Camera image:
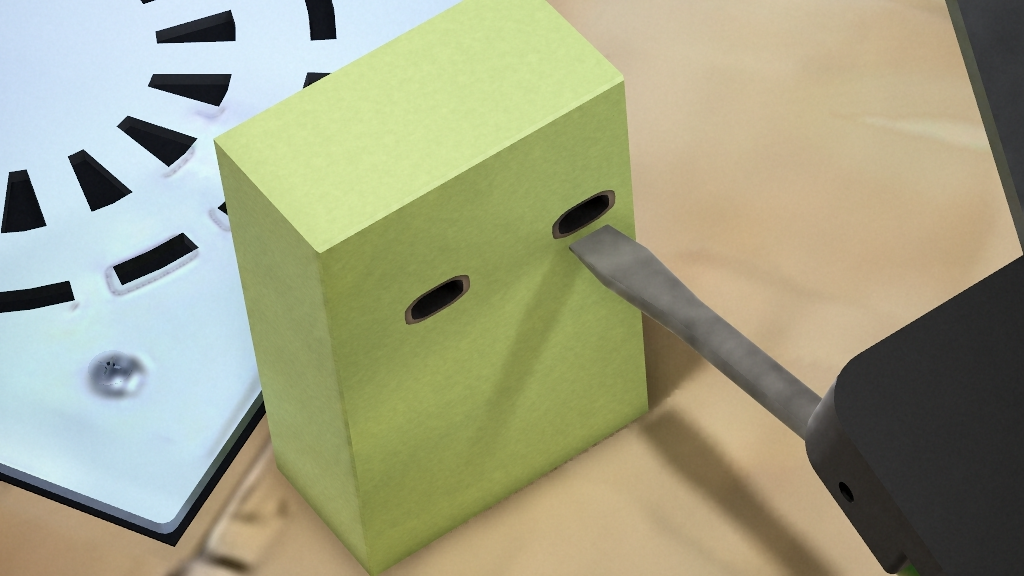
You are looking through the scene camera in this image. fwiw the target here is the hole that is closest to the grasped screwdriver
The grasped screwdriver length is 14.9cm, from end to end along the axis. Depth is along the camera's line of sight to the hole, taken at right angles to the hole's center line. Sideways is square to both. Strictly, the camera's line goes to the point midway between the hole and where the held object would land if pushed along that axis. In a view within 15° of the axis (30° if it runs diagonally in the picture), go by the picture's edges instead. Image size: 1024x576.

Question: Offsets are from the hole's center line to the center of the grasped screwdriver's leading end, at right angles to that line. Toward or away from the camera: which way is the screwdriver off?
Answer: Away from the camera

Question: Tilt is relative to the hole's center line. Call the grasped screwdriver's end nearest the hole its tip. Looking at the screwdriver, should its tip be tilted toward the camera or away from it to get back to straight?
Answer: toward

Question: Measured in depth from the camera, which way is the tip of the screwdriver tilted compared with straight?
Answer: Away from the camera

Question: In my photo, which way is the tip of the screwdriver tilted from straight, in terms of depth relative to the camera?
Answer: Away from the camera

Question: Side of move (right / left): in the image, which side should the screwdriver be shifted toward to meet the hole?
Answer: Right
